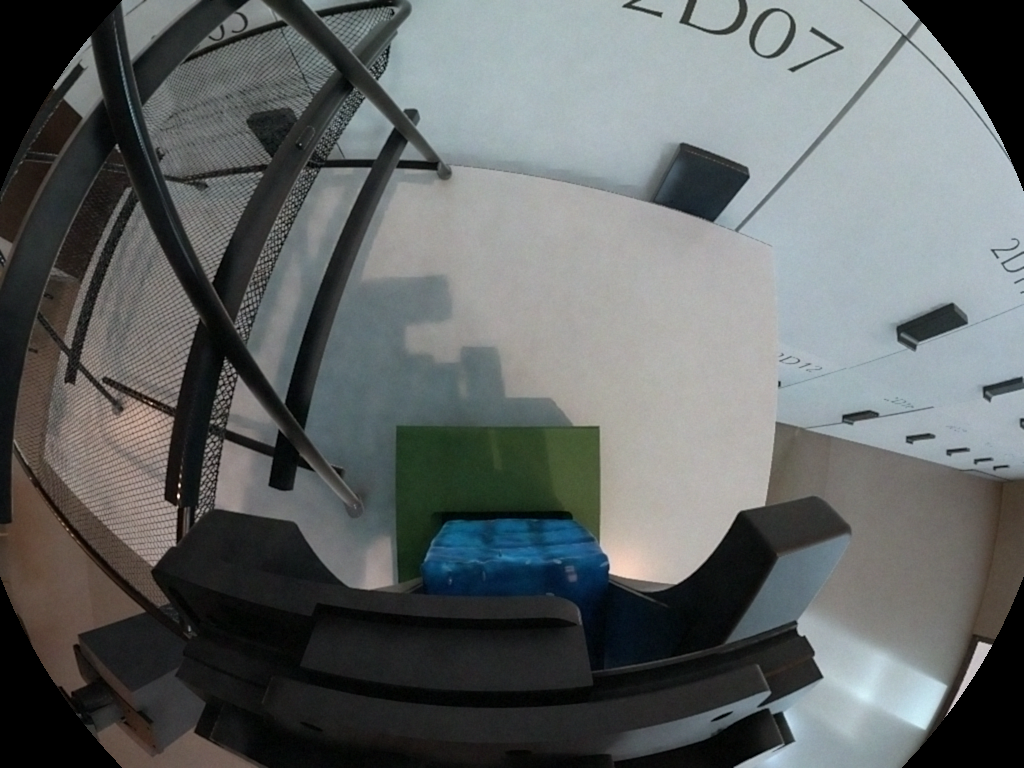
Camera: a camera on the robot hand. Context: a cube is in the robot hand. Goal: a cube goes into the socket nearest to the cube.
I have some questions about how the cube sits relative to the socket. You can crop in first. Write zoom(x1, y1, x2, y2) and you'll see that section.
zoom(360, 410, 640, 690)
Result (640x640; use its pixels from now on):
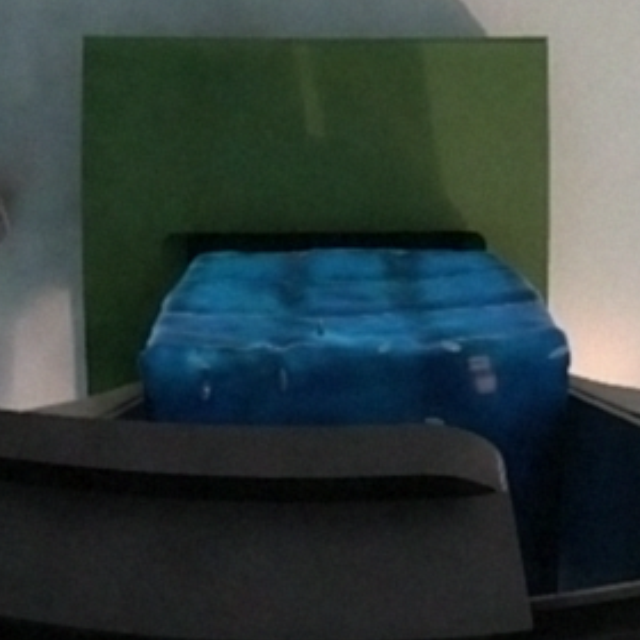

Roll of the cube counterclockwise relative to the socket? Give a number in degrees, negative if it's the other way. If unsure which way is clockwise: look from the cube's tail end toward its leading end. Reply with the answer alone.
1

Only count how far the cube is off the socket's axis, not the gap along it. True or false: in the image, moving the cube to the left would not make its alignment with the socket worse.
True

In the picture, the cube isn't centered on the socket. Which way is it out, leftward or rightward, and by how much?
Rightward, 5.1 mm
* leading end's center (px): (348, 383)
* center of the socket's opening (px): (323, 378)
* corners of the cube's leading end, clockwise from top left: (195, 248), (496, 243), (492, 496), (208, 502)
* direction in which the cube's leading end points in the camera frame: [-0.02, 0.15, 0.99]
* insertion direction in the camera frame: [-0.01, 0.18, 0.98]
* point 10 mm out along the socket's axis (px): (322, 394)
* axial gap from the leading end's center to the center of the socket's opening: 3.4 mm
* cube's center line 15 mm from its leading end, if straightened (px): (349, 408)
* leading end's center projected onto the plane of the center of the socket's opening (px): (348, 378)
